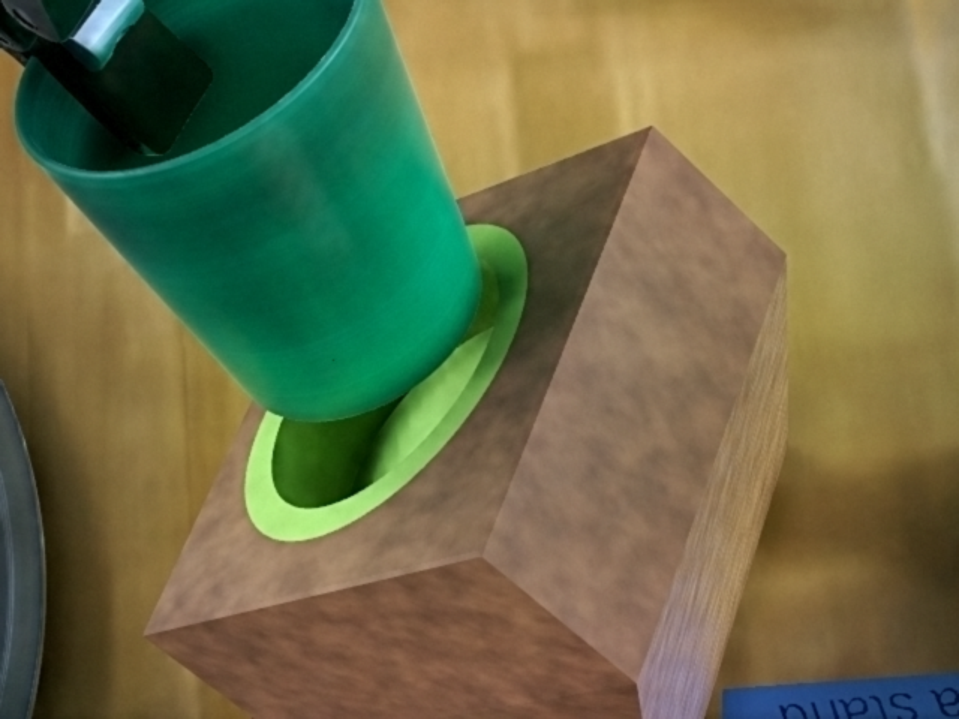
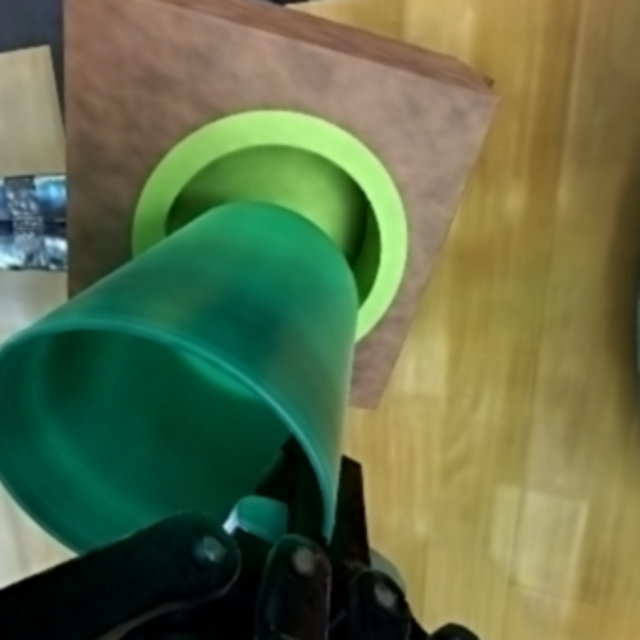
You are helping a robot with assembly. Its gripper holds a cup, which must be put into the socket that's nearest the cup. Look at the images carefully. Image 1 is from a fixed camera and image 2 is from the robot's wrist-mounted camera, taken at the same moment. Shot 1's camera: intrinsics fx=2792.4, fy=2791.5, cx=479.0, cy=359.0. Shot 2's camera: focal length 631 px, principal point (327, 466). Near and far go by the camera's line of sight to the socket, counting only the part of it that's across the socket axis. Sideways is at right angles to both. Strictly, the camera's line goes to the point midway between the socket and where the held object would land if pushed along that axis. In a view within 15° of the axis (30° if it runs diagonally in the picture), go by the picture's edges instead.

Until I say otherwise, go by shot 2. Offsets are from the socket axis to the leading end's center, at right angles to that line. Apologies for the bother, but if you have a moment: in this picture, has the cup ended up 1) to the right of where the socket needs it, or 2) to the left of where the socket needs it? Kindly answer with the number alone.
2

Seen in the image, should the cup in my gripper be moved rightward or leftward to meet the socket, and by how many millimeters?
Rightward, 4 mm

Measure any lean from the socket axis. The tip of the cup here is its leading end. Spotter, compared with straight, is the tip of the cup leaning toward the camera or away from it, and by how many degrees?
Away from the camera, 4°

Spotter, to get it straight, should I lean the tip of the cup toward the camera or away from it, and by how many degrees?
Toward the camera, 4°

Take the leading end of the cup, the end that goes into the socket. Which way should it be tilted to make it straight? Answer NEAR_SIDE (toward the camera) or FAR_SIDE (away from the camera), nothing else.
NEAR_SIDE

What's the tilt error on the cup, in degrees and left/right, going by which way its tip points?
20° right

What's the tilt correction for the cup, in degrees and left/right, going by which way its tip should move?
20° left

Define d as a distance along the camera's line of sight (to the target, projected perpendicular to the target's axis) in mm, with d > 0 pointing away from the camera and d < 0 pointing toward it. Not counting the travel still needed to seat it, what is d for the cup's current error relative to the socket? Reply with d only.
5

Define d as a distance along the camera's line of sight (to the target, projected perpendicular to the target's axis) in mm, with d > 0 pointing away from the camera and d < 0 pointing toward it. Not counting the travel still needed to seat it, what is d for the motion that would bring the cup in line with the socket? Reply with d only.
-5
